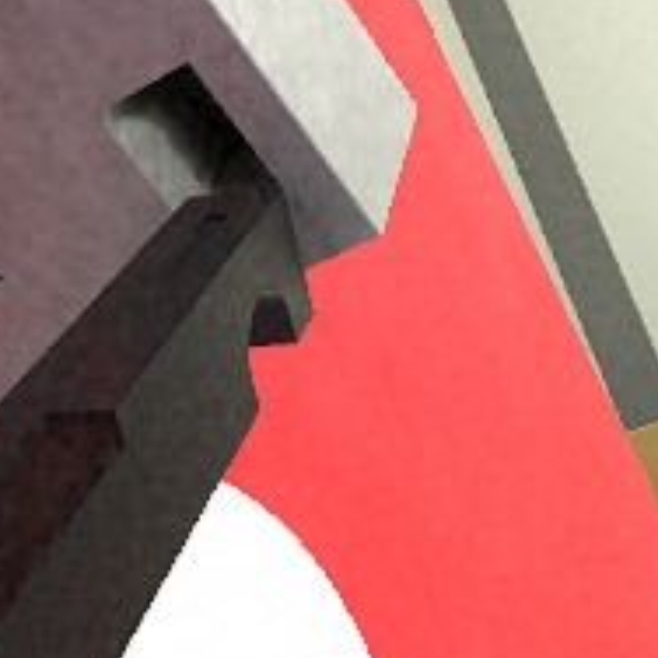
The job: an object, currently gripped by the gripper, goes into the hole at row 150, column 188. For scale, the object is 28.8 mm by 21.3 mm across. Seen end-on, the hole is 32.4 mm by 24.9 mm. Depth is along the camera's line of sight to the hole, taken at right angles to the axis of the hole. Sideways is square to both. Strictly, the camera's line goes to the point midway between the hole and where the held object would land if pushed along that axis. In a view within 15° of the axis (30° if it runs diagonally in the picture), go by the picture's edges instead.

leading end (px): (251, 255)
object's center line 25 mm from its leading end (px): (208, 315)
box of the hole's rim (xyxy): [95, 61, 281, 232]
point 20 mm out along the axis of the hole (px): (156, 203)
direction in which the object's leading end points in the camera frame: [0.28, -0.34, 0.90]
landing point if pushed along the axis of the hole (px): (257, 242)
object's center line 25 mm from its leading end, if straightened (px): (218, 331)
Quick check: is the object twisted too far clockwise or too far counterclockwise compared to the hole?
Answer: clockwise
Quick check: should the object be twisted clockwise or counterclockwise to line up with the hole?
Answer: counterclockwise
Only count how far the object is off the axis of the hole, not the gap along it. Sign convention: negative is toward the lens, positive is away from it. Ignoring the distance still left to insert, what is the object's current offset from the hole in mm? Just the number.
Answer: 13.0
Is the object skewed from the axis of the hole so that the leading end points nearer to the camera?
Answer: no
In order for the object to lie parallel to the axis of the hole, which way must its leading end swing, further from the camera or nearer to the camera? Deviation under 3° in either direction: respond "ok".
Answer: nearer
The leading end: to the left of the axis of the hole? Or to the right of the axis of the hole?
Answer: right
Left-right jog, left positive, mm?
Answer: 21.5 mm
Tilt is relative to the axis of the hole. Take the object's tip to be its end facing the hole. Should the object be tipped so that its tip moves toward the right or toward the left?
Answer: Its tip should move toward the left.
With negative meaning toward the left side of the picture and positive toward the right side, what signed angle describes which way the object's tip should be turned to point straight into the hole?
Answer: -7°
